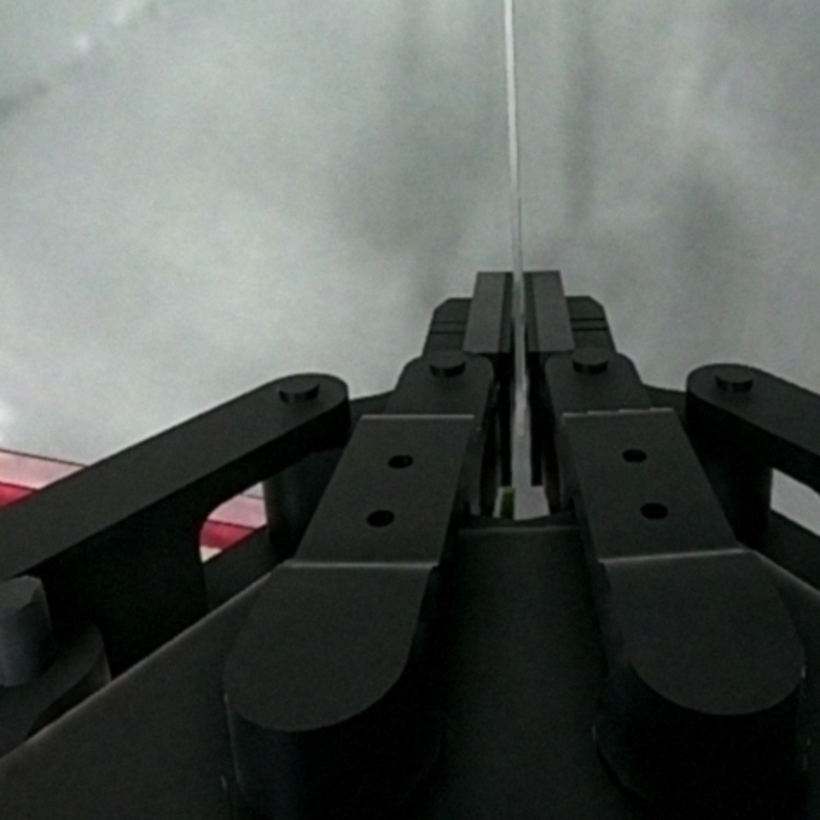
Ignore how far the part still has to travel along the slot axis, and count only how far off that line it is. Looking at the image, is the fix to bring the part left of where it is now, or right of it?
The fix is to bring it left.
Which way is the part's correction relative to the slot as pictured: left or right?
Left
